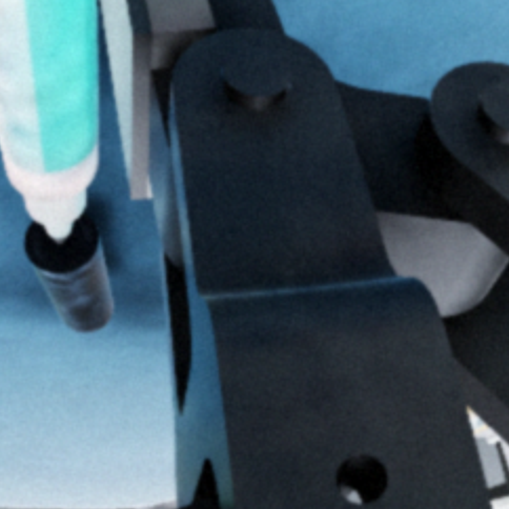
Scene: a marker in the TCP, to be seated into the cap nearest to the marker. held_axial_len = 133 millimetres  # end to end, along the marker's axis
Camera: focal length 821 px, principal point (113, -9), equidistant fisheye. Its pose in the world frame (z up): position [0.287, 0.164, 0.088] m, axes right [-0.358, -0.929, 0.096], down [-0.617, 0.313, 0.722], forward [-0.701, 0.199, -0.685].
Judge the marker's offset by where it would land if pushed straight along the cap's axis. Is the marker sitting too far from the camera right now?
No
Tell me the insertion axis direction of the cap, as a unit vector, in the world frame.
[-0.97, 0.26, 0.00]
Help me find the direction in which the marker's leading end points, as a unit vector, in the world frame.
[-0.93, 0.36, -0.02]
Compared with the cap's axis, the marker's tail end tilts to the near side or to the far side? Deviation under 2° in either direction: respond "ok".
Near side
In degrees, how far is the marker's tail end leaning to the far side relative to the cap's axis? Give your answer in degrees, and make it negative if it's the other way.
-2
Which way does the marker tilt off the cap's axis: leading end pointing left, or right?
Left
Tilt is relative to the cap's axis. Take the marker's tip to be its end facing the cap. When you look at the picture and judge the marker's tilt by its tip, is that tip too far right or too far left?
The tip is too far left.
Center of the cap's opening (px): (61, 239)
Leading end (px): (60, 239)
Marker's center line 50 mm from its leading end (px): (45, 103)
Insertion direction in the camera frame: [0.10, 0.68, 0.73]
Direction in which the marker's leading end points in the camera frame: [-0.01, 0.68, 0.74]
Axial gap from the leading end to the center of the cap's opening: 5 mm
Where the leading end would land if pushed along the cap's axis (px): (63, 248)
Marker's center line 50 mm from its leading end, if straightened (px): (11, 102)
